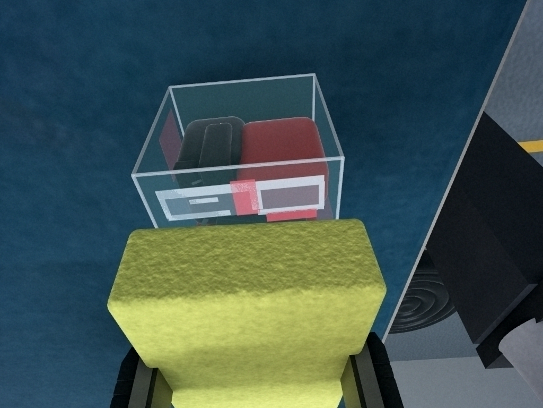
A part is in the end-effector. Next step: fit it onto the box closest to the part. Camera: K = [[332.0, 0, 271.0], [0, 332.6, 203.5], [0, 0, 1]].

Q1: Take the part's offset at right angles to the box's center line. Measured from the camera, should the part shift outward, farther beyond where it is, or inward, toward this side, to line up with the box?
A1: Outward

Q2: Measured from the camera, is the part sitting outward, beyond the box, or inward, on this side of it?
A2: Inward

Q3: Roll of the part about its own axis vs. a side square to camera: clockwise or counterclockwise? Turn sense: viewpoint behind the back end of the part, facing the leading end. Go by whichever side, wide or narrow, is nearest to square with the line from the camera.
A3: counterclockwise

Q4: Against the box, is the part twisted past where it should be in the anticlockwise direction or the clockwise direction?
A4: clockwise
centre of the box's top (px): (252, 254)
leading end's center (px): (254, 304)
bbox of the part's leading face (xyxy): [130, 214, 362, 359]
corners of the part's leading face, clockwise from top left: (130, 226), (362, 214), (327, 350), (188, 359)
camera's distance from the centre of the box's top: 16.0 cm
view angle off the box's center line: 51.9°
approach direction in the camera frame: [-0.04, -0.68, 0.73]
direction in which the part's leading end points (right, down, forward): [-0.06, -0.69, 0.73]
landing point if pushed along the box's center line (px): (254, 247)
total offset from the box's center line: 5.4 mm
